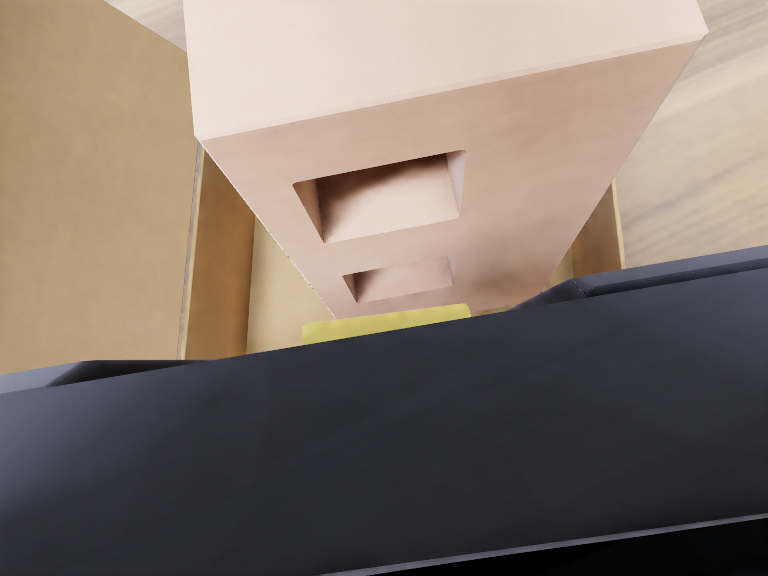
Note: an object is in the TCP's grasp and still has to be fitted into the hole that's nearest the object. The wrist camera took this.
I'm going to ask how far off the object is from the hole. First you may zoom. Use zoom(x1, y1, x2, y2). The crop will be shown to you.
zoom(110, 70, 530, 490)
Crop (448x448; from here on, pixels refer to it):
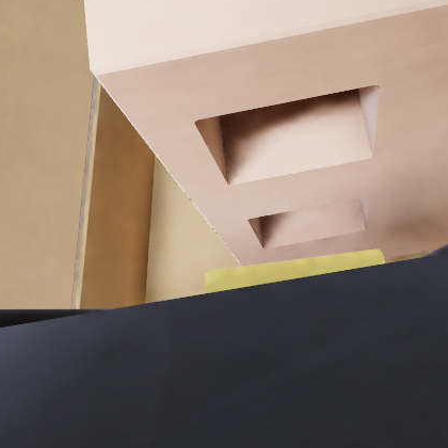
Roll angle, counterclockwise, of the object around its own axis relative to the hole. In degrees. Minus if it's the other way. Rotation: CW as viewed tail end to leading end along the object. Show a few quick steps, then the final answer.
Across its leading end, its midline runs from (213, 295) to (371, 274)
Matched to the hole, that would run from (214, 297) to (371, 271)
So it's rolled about 7° clockwise
Answer: -7
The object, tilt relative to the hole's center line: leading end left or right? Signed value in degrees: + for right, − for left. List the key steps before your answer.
Leading end at (292, 284)
10 mm back along its center line: (300, 337)
If it were straight, that would be at (302, 338)
The difference has a component of 1.2 px left
At about 5.58 px/mm, that's 1.2 / 5.58 = 0.2 mm
Its tail end leans asin(0.2 / 10) = 1° that way, so its leading end points right
Answer: 1
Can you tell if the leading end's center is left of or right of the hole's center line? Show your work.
Leading end at (292, 284), hole at (294, 141)
Gap along the axis ≈ 28.2 mm
Pushed straight in, it lands at (268, 145)
Its miss has a component of 25.9 px left
Scale that way ≈ 5.07 px/mm
Offset = 25.9 / 5.07 = 5.1 mm
Answer: left
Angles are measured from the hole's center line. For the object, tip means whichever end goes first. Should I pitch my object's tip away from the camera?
No.
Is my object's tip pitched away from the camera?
Yes.
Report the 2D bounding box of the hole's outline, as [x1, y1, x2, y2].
[193, 83, 380, 185]
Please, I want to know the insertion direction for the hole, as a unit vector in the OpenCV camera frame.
[-0.17, -0.94, 0.28]
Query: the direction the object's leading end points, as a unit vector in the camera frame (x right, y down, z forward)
[-0.14, -0.92, 0.37]
